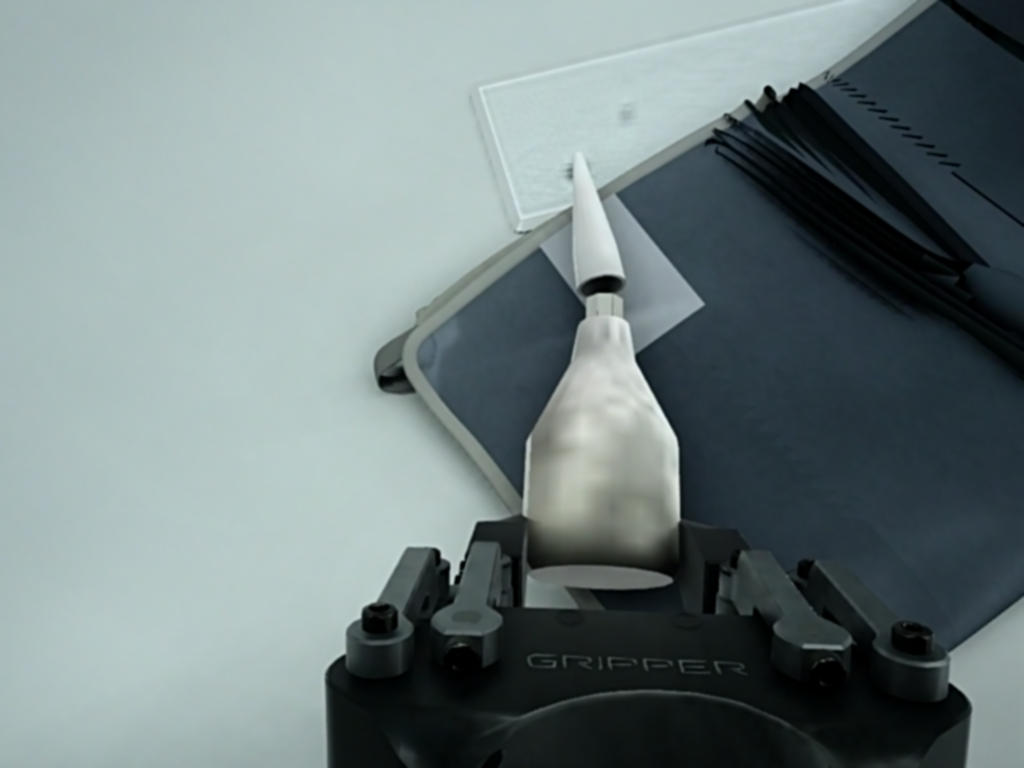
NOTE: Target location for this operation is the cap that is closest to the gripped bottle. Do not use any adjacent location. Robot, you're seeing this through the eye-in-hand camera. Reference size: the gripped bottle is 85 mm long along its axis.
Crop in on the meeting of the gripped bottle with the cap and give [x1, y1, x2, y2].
[520, 230, 700, 410]
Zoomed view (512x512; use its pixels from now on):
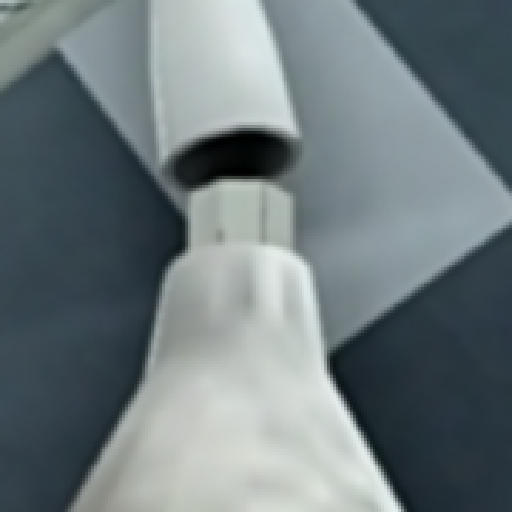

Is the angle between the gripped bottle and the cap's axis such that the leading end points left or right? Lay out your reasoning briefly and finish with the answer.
Leading end at (239, 204)
30 mm back along its center line: (235, 456)
If it were straight, that would be at (285, 456)
The difference has a component of 48.8 px left
At about 9.61 px/mm, that's 48.8 / 9.61 = 5.1 mm
Its rear end leans asin(5.1 / 30) = 10° that way, so its leading end points right
Answer: right
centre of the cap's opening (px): (231, 161)
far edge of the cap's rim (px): (236, 189)
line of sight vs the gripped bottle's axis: 61 degrees
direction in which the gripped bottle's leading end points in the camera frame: [0.06, -0.92, 0.38]
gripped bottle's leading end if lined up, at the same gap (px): (238, 201)
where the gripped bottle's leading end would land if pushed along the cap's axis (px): (232, 164)
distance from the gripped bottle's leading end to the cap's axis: 0.7 mm
